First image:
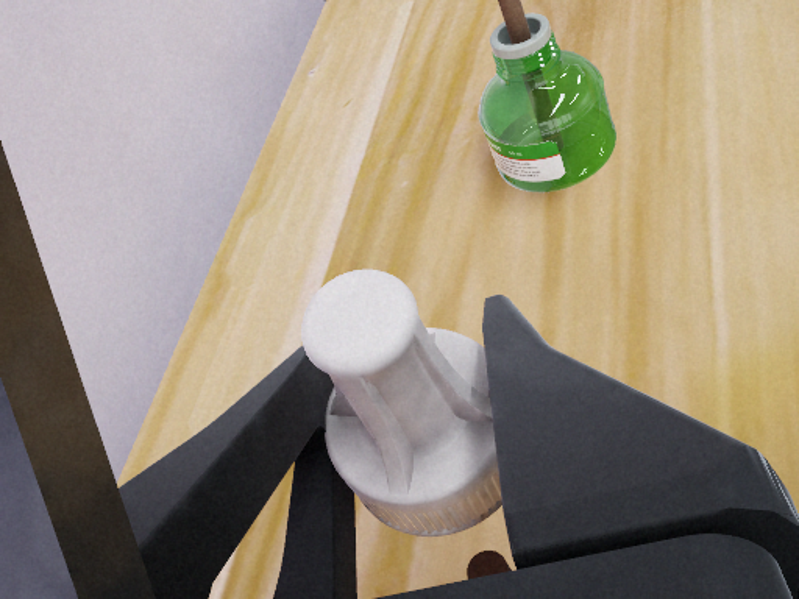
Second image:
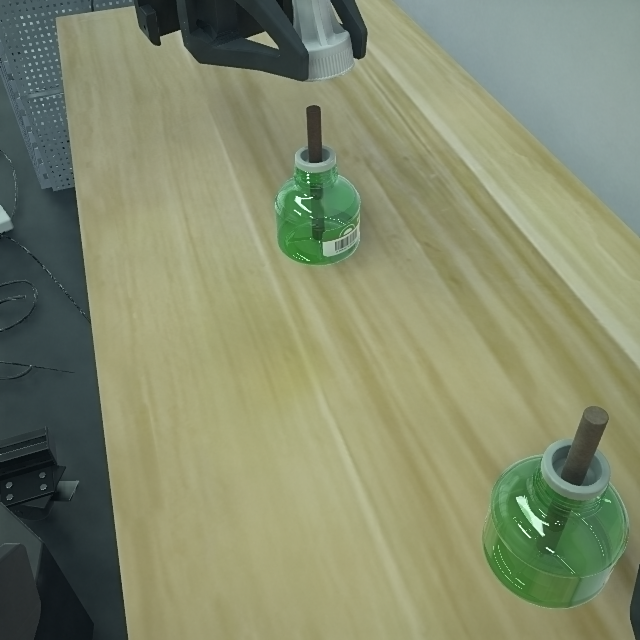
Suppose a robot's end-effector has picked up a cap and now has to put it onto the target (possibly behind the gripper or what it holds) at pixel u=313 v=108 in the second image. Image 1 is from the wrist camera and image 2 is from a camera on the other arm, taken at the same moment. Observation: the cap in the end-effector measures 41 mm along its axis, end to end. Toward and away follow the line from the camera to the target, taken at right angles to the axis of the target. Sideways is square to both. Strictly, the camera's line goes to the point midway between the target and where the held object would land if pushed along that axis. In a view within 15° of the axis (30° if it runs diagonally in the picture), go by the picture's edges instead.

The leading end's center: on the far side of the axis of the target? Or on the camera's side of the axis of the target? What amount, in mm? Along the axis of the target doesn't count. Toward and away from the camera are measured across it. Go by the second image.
8.7 mm to the camera's side
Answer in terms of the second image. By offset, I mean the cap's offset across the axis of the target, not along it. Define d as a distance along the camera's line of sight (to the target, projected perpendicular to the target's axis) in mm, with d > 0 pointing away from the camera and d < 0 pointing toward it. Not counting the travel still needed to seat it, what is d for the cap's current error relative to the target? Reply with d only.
-8.7
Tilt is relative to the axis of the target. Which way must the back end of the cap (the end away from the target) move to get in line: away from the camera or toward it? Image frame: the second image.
Toward it
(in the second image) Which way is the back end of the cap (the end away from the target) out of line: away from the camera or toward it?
Away from the camera
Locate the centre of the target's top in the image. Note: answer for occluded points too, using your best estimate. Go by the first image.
(486, 568)
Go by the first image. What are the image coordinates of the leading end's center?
(436, 446)
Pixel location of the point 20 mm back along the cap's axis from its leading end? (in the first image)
(402, 391)
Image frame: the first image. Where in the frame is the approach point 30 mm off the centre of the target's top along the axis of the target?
(427, 479)
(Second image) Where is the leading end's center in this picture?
(322, 69)
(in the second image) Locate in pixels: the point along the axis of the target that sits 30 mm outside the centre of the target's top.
(310, 47)
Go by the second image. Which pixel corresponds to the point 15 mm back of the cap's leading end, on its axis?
(317, 36)
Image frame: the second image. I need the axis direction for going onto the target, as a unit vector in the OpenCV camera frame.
[0.03, 0.71, 0.70]
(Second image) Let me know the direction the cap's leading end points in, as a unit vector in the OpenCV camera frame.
[0.18, 0.78, 0.60]
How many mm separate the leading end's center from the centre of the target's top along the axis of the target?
23.5 mm
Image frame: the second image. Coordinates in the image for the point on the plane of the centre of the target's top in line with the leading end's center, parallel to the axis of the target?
(324, 116)
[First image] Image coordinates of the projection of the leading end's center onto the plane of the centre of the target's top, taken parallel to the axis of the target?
(480, 516)
